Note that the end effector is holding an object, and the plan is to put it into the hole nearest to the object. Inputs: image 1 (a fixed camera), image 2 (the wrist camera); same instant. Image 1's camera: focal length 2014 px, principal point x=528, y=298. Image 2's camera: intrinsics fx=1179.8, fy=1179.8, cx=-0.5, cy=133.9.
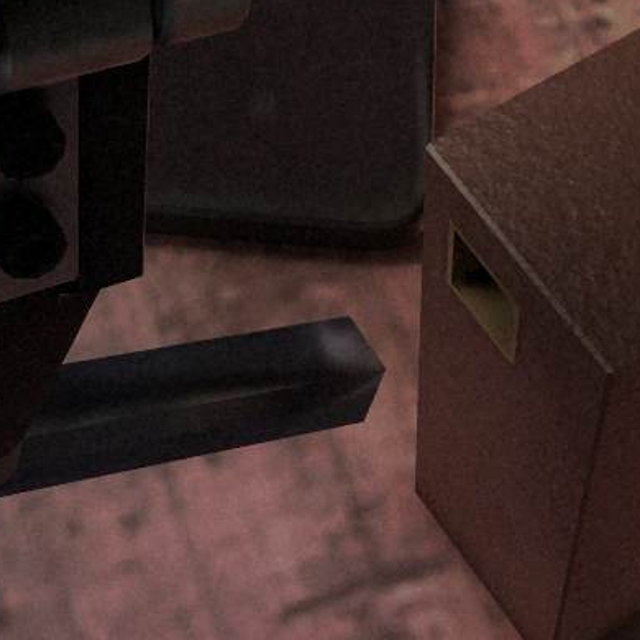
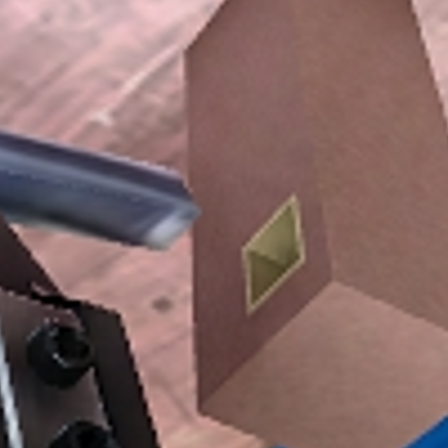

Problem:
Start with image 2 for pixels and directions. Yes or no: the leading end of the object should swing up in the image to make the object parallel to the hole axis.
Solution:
No
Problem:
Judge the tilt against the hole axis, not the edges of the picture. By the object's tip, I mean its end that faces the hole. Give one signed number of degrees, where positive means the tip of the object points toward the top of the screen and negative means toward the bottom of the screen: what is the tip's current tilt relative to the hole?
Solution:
9
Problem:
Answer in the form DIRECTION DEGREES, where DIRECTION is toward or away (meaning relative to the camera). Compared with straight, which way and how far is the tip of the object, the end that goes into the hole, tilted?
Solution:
away 23
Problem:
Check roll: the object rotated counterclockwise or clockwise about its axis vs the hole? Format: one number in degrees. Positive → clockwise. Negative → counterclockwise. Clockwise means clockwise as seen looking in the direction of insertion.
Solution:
-7
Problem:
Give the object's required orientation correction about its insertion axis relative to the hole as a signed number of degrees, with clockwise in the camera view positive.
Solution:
7°
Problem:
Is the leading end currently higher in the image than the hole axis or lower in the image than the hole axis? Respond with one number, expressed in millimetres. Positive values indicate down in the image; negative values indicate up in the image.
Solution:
0
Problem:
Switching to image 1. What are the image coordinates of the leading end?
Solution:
x=356, y=368
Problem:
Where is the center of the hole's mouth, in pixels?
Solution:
x=482, y=294
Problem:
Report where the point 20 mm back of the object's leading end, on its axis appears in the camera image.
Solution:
x=187, y=400
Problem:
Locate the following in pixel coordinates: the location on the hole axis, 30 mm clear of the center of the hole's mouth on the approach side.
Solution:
x=242, y=432
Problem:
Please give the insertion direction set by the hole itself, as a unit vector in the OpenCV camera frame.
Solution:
[0.81, -0.48, 0.33]
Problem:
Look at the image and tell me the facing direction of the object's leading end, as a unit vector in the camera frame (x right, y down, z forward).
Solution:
[0.79, -0.14, 0.60]
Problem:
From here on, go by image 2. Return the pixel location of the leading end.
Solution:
x=171, y=211
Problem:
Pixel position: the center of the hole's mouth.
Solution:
x=272, y=253
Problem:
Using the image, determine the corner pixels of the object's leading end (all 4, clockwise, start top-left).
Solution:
x=176, y=170, x=201, y=212, x=166, y=252, x=143, y=209
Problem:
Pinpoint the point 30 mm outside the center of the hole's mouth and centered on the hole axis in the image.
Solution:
x=84, y=170
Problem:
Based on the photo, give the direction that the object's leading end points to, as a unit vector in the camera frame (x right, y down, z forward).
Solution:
[0.79, 0.18, 0.58]
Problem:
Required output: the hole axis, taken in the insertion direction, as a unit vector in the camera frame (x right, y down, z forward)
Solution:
[0.89, 0.39, 0.22]
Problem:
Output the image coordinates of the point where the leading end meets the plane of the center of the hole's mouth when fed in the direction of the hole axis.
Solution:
x=271, y=254
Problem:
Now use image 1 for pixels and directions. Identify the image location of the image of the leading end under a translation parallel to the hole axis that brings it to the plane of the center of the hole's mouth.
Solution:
x=483, y=295
